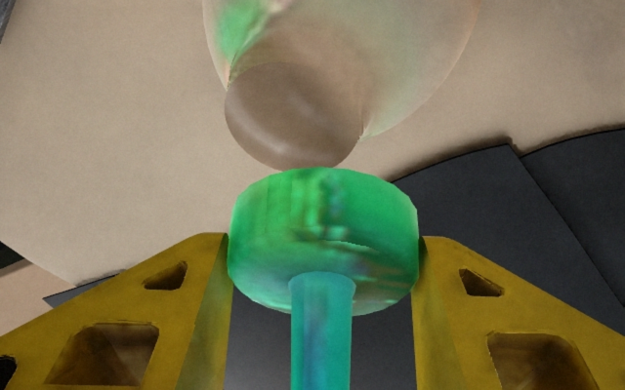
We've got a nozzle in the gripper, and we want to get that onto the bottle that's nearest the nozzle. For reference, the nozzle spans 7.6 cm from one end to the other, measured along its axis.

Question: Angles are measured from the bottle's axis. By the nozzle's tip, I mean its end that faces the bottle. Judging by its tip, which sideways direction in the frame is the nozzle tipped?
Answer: Left
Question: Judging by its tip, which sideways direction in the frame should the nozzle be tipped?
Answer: Right
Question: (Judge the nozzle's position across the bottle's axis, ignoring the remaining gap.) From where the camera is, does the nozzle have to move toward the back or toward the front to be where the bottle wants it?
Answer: front
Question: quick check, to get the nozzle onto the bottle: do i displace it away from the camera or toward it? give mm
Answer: toward the camera, 9 mm
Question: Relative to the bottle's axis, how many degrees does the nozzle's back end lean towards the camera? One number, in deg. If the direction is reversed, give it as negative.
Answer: -10
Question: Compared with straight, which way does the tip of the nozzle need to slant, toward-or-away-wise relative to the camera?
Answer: Away from the camera
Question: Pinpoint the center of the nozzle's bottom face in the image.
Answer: (324, 218)
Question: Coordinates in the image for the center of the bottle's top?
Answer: (290, 122)
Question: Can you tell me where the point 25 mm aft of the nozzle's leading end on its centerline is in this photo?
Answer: (319, 359)
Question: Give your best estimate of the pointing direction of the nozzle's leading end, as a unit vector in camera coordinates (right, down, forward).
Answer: [0.04, -0.83, 0.56]
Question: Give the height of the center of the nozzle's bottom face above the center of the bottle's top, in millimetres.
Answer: 11 mm
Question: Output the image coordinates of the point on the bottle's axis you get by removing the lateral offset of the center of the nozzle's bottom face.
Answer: (275, 161)
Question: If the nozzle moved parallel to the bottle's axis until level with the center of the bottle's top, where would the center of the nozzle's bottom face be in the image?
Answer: (335, 178)
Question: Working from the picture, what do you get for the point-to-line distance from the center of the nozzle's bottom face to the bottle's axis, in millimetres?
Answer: 14 mm
